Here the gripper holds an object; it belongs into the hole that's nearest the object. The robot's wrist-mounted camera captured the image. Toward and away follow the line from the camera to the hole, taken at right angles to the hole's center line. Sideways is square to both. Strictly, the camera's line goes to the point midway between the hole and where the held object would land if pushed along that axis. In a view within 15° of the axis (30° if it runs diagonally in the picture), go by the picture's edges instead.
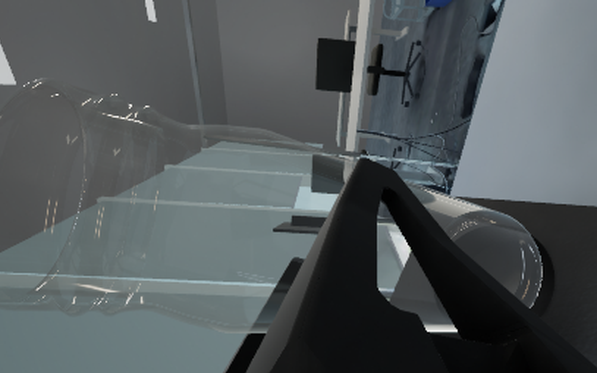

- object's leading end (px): (478, 269)
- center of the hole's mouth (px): (484, 279)
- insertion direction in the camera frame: [0.79, 0.37, 0.49]
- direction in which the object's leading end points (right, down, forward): [0.87, 0.17, 0.46]
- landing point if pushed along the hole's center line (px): (486, 274)
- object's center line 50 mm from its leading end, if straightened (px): (419, 236)
